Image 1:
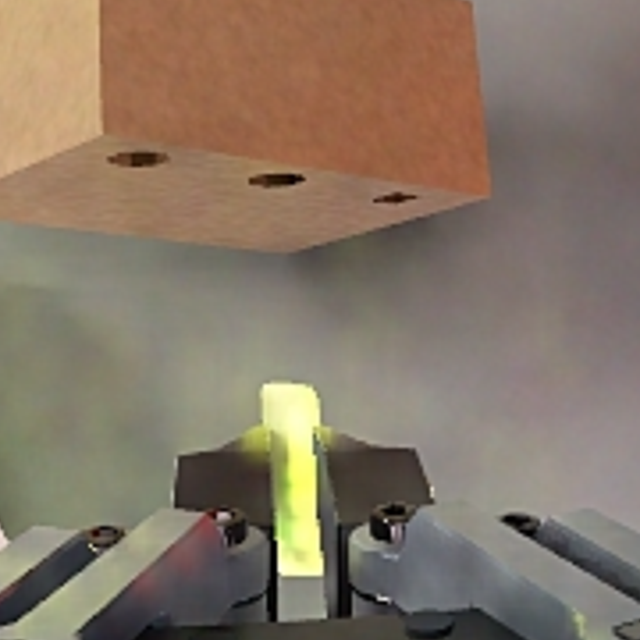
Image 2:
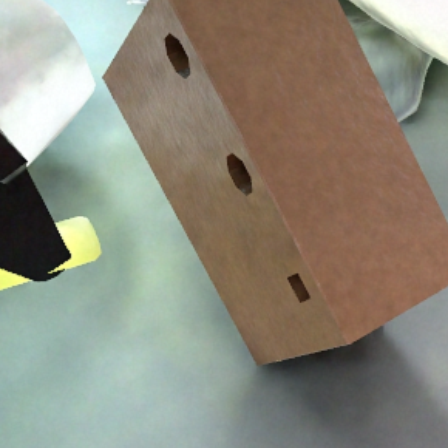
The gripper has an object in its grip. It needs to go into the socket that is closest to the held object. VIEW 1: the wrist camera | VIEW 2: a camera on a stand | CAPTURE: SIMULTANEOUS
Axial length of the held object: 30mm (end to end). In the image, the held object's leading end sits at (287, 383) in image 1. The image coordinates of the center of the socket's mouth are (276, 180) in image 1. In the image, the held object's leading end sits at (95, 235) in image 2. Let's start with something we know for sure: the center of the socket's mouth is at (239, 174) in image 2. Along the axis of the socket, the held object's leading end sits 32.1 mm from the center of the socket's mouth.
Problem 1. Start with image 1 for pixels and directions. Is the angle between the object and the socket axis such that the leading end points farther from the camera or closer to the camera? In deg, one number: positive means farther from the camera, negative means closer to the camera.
8
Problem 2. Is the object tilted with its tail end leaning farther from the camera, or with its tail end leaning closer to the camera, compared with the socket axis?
Closer
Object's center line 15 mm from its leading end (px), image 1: (291, 478)
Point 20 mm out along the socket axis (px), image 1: (283, 305)
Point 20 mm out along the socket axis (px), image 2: (153, 211)
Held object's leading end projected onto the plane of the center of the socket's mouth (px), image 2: (239, 174)
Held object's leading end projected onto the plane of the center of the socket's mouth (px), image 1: (276, 180)
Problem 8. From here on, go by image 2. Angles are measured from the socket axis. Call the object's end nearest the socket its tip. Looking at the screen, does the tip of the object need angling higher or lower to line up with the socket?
Higher
